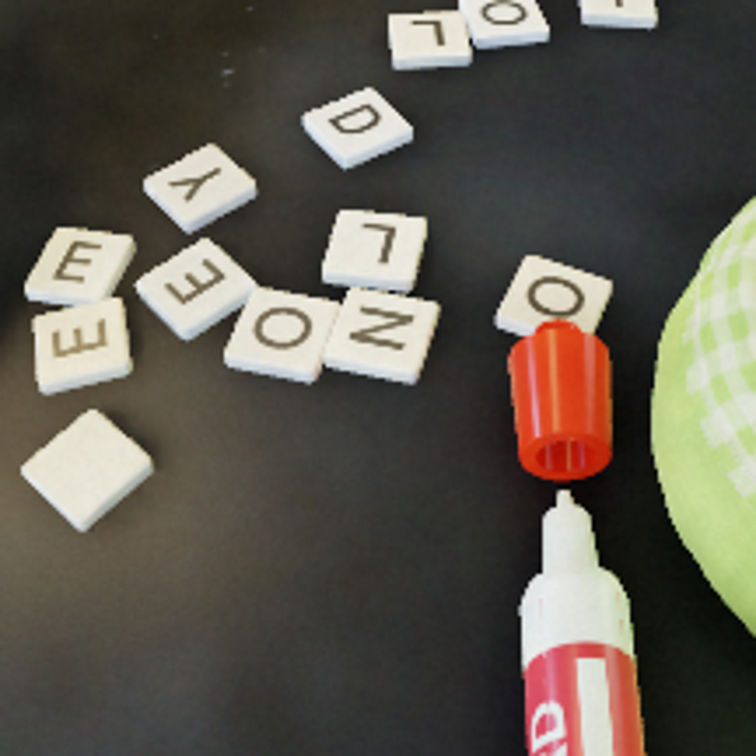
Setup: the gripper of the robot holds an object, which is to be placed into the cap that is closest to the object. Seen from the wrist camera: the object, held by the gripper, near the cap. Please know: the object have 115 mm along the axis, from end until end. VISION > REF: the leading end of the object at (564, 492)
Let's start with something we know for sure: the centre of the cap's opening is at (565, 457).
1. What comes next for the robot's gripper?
Tilt the object's tail end 10° further from the camera, pivoting on its leading end. Shift the object 0.004 m nearer to the camera. Then guide it straight in.
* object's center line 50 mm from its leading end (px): (585, 737)
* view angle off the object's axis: 49°
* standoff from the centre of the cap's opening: 0.005 m
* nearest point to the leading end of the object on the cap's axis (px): (567, 479)
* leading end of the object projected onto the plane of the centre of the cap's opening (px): (562, 470)
